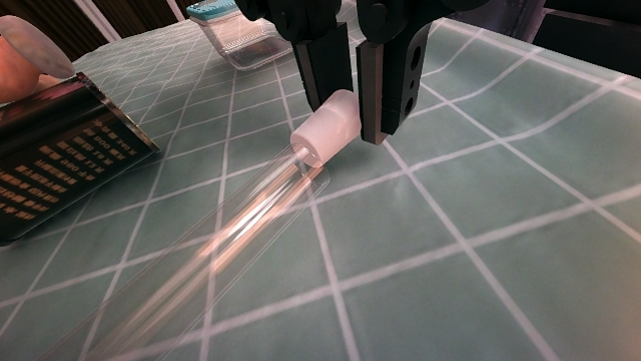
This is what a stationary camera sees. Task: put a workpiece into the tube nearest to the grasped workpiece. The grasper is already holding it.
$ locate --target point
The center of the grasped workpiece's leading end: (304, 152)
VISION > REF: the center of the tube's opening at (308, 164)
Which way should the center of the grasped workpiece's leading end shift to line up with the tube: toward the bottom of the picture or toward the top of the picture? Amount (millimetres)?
4.4 mm down
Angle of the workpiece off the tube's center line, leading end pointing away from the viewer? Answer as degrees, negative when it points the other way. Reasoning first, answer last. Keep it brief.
Leading end at (304, 152)
20 mm back along its center line: (337, 122)
If it were straight, that would be at (337, 122)
The difference has a component of 0.1 px away from the viewer
At about 1.56 px/mm, that's 0.1 / 1.56 = 0.1 mm
Its back end leans asin(0.1 / 20) = 0° that way
So: 0
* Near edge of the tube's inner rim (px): (317, 157)
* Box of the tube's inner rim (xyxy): [290, 144, 328, 183]
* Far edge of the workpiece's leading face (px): (298, 158)
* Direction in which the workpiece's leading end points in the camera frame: [-0.64, 0.66, -0.40]
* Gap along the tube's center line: 2.3 mm
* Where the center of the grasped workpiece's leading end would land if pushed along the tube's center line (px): (300, 155)
